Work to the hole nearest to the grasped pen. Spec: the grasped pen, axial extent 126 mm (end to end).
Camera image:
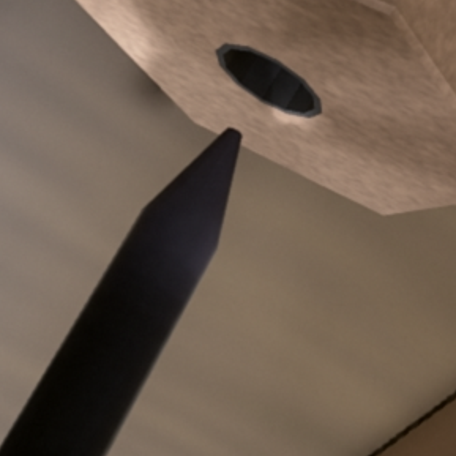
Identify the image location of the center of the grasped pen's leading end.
[234, 132]
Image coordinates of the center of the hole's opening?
[268, 81]
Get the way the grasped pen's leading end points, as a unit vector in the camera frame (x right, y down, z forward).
[0.49, -0.84, 0.23]
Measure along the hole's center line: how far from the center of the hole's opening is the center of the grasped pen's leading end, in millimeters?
5.8 mm
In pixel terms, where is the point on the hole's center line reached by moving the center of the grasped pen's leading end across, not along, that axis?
[239, 127]
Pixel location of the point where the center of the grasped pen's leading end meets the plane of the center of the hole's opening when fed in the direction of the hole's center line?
[262, 88]
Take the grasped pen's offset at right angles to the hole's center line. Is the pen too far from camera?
Yes
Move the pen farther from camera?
No
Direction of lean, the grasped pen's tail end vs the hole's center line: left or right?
Right
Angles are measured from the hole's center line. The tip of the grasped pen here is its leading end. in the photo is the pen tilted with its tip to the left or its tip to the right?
left
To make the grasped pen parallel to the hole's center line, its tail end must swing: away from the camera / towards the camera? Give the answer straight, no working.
Away
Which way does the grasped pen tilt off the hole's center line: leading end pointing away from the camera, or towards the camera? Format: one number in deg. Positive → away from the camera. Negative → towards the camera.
8
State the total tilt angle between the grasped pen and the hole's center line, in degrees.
8°
